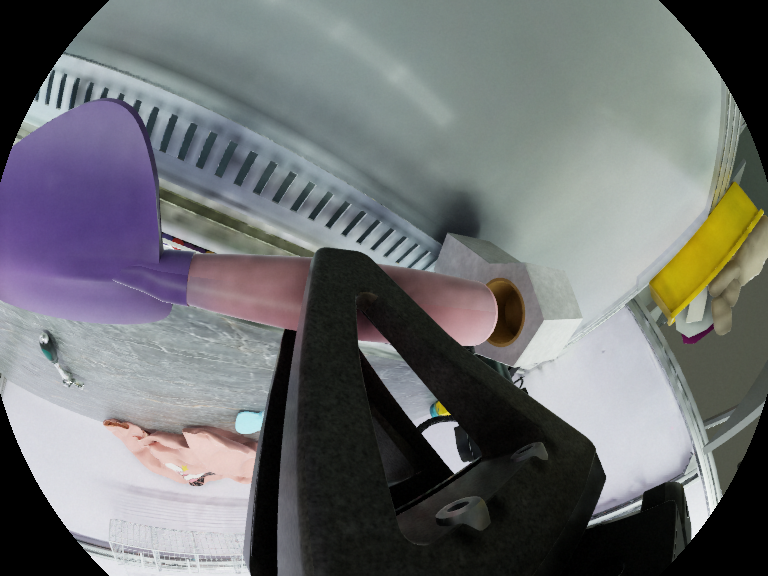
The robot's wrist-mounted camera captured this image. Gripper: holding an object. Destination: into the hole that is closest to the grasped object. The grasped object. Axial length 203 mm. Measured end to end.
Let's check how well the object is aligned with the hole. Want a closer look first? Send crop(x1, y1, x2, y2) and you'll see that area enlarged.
crop(160, 60, 560, 460)
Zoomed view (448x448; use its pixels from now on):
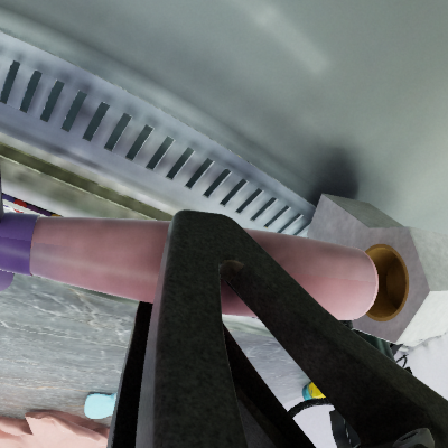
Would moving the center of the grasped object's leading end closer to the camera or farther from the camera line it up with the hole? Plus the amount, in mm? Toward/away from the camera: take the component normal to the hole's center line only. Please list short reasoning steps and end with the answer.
Leading end at (351, 282), hole at (379, 282)
Gap along the axis ≈ 16.1 mm
Pushed straight in, it lands at (379, 282)
Its miss has a component of 0.2 px farther from the camera
Scale that way ≈ 1.71 px/mm
Offset = 0.2 / 1.71 = 0.1 mm
Answer: 0.1 mm closer
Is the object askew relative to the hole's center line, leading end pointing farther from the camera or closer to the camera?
farther
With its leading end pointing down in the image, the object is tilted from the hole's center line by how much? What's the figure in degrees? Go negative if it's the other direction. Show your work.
Leading end at (351, 282)
50 mm back along its center line: (240, 278)
If it were straight, that would be at (225, 279)
The difference has a component of 1.0 px up in the image
At about 3.41 px/mm, that's 1.0 / 3.41 = 0.3 mm
Its tail end leans asin(0.3 / 50) = 0° that way
Answer: 0
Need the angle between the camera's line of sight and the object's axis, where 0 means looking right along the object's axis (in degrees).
37
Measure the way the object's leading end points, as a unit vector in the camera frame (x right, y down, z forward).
[0.83, 0.08, 0.56]
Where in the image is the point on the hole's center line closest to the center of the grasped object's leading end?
(351, 282)
